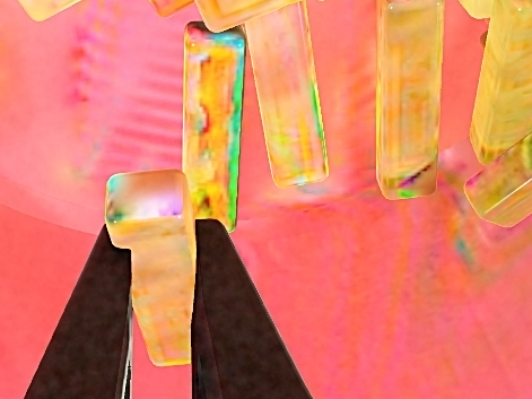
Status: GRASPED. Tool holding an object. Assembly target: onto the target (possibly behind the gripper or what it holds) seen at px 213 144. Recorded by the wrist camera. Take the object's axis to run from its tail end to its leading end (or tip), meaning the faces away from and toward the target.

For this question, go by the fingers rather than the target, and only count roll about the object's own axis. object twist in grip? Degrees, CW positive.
-8.6°
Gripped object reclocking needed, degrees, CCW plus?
-8.6°
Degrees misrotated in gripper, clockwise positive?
-8.6°
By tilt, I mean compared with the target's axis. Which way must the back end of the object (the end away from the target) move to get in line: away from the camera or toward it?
Toward it
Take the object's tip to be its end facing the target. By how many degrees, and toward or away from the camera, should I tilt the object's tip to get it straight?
17.5 degrees, away from the camera.
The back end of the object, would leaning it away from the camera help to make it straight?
No
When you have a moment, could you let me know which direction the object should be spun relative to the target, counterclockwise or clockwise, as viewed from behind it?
Clockwise
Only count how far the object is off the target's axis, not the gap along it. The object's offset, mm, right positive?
-7.8 mm
